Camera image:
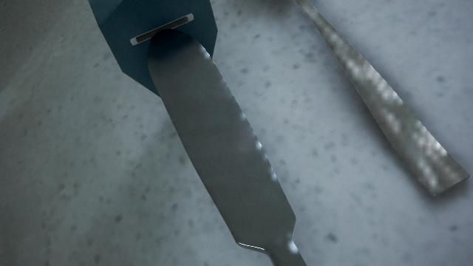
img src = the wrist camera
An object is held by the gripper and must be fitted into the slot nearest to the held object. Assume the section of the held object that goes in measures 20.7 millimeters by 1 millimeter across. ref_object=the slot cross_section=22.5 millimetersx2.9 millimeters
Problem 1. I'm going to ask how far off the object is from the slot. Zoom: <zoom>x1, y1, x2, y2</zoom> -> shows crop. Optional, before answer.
<zoom>90, 0, 260, 170</zoom>
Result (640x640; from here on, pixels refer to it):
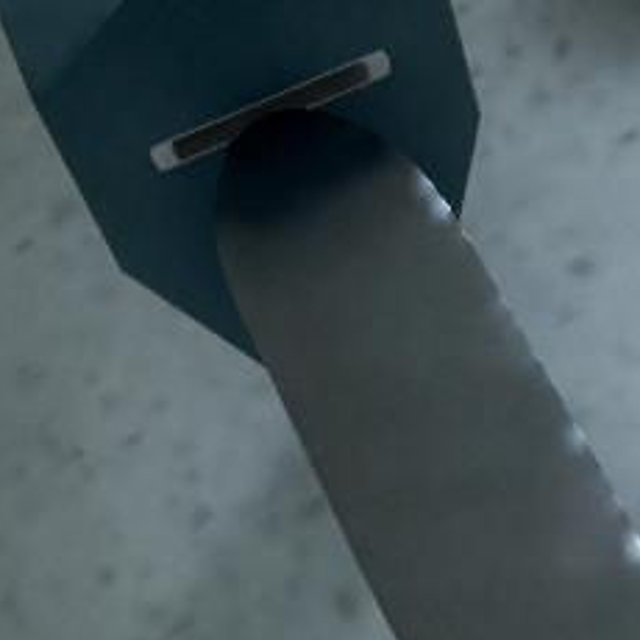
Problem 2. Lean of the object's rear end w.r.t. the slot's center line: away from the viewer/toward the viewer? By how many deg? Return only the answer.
away, 4.2°
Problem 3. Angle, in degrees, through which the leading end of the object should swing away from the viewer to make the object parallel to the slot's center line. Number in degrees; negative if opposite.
+4.2
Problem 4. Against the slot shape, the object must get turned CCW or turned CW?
CCW
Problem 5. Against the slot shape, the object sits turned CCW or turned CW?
CW
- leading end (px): [272, 115]
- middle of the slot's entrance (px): [272, 110]
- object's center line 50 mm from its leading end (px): [452, 464]
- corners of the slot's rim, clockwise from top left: [168, 142], [366, 58], [373, 79], [177, 162]
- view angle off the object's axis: 43.2°
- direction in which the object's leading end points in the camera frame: [-0.41, -0.74, 0.54]
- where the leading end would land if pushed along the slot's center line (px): [269, 110]
